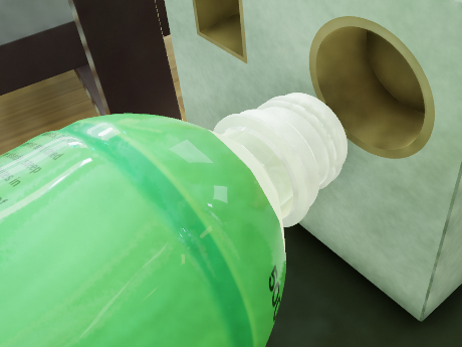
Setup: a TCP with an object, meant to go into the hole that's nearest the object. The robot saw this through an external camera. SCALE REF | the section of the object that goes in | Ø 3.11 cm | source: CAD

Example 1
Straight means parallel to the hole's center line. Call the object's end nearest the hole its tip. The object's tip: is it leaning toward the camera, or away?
away
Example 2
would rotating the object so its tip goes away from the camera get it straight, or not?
no
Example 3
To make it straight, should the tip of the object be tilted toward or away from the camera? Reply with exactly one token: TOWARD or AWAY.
TOWARD
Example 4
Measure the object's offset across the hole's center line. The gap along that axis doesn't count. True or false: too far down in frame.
True
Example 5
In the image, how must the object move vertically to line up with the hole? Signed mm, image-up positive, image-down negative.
+1 mm
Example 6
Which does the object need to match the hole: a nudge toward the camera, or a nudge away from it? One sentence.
It needs a nudge toward the camera.
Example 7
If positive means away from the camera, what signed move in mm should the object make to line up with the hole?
-16 mm
